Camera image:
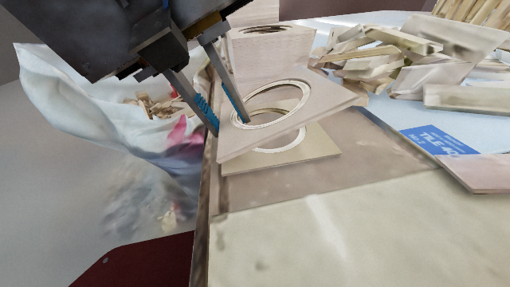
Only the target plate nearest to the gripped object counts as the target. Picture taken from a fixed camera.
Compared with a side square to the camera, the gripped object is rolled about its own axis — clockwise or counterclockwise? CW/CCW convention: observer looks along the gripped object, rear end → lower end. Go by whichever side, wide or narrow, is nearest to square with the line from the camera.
counterclockwise
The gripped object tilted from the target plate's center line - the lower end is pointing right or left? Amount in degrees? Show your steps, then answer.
Lower end at [268, 104]
10 mm back along its center line: [265, 97]
If it were straight, that would be at [268, 96]
The difference has a component of 3.1 px left
At about 0.91 px/mm, that's 3.1 / 0.91 = 3.4 mm
Its rear end leans asin(3.4 / 10) = 20° that way, so its lower end points right
=> 20° right
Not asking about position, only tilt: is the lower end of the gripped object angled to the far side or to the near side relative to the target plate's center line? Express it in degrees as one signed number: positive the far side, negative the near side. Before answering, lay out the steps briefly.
If it were straight, the gripped object would be seen about 61° from end-on
It's seen about 63° from end-on
Its rear end leans 63 - 61 = 2° to the far side, so its lower end points to the near side
=> -2
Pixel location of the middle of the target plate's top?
[269, 126]
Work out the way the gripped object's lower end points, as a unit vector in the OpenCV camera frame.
[0.40, 0.69, 0.60]
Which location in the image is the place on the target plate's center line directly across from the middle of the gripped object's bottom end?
[268, 104]
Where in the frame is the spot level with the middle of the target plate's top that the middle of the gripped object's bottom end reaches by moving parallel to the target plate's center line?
[268, 126]
